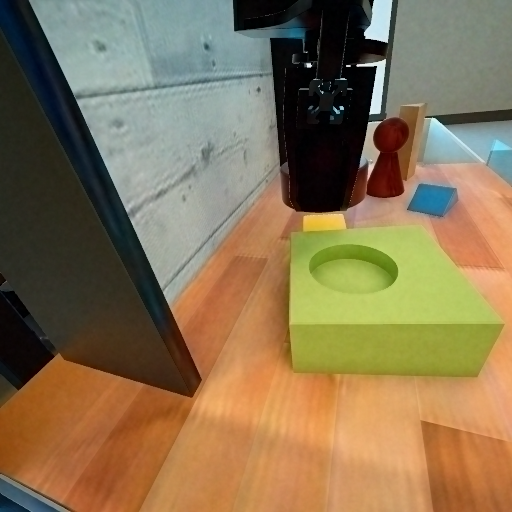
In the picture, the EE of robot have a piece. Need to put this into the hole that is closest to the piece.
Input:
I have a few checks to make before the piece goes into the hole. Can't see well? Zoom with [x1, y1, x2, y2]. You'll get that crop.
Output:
[190, 150, 440, 400]
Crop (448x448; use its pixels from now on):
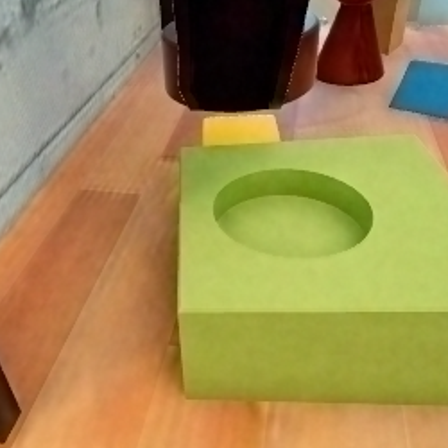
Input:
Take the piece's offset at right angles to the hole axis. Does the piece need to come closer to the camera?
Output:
Yes.
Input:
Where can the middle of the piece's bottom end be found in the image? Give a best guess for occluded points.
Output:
(237, 83)
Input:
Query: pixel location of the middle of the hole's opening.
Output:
(289, 208)
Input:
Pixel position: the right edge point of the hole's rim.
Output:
(372, 211)
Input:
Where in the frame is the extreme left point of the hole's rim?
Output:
(213, 204)
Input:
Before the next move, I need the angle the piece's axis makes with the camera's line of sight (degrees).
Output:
68°
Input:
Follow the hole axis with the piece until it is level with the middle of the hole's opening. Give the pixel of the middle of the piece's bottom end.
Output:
(237, 174)
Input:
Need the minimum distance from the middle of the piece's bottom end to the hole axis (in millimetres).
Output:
22.9 mm
